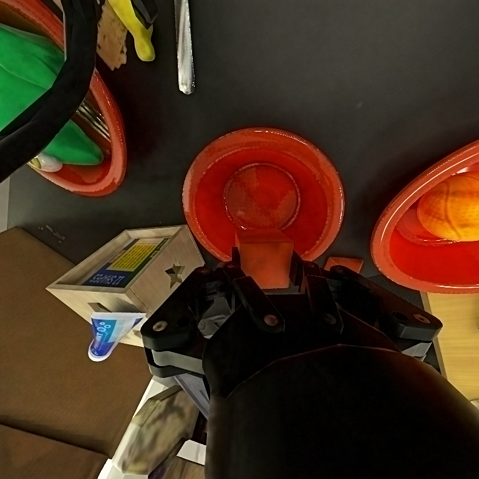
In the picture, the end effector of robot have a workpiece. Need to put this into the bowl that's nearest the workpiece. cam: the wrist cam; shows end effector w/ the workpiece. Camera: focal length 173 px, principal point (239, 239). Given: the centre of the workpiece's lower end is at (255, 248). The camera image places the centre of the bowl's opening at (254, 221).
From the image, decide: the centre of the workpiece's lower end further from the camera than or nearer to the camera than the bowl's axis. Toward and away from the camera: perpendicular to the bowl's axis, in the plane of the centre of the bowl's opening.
Further
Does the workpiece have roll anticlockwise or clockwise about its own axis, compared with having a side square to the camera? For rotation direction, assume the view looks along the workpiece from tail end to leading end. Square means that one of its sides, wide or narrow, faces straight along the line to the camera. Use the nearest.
Clockwise
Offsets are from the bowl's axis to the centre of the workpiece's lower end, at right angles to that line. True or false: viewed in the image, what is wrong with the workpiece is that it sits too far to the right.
True
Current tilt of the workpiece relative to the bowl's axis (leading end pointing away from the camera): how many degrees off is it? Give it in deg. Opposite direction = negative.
+18.7
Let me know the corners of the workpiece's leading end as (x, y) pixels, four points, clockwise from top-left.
(235, 229), (277, 228), (274, 266), (235, 267)
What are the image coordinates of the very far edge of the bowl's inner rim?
(243, 265)
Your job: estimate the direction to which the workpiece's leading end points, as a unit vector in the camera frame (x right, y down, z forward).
[-0.05, -0.37, 0.93]
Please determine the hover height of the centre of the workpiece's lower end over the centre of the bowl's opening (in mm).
18.9
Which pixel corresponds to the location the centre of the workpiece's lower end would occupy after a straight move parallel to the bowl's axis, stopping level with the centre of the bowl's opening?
(258, 238)
